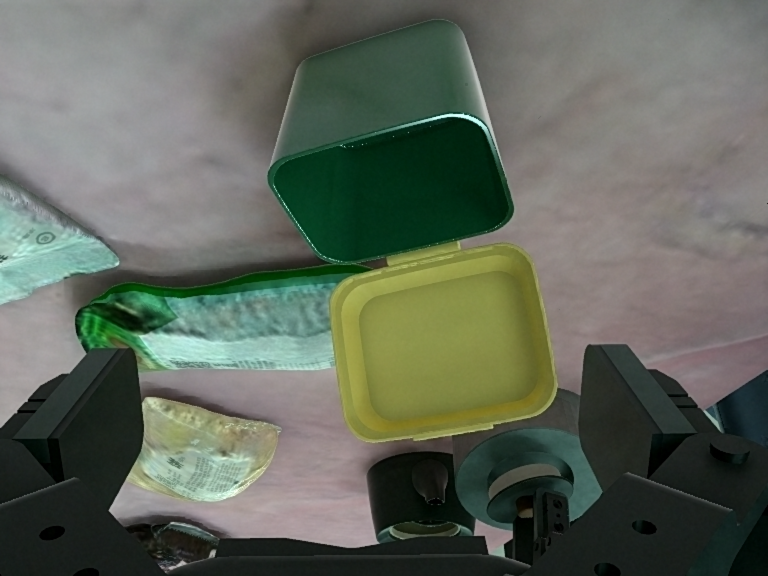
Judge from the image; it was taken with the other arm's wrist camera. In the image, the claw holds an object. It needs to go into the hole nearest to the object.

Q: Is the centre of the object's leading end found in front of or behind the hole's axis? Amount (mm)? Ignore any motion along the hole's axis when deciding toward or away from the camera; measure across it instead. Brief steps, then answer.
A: Leading end at x=523, y=483, hole at x=530, y=482
Gap along the axis ≈ 15.2 mm
Pushed straight in, it lands at x=521, y=466
Its miss has a component of 17.1 px toward the viewer
Scale that way ≈ 1.0 px/mm
Offset = 17.1 / 1.0 = 17.1 mm
=> in front, 17.1 mm

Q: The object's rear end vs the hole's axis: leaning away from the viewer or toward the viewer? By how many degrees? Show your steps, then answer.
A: Leading end at x=523, y=483
10 mm back along its center line: x=528, y=496
If it were straight, that would be at x=525, y=494
The difference has a component of 2.8 px away from the viewer
At about 1.03 px/mm, that's 2.8 / 1.03 = 2.7 mm
Its rear end leans asin(2.7 / 10) = 16° that way, so its leading end points toward the viewer
=> away, 16 degrees

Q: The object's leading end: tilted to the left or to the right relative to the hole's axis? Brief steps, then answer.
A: Leading end at x=523, y=483
10 mm back along its center line: x=528, y=496
If it were straight, that would be at x=525, y=494
The difference has a component of 2.5 px to the right
At about 1.51 px/mm, that's 2.5 / 1.51 = 1.7 mm
Its rear end leans asin(1.7 / 10) = 10° that way, so its leading end points to the left
=> left
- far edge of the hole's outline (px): x=535, y=511
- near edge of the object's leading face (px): x=522, y=465
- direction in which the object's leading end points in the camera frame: [-0.20, -0.71, 0.67]
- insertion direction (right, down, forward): [0.02, -0.55, 0.84]
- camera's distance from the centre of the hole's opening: 57.6 cm
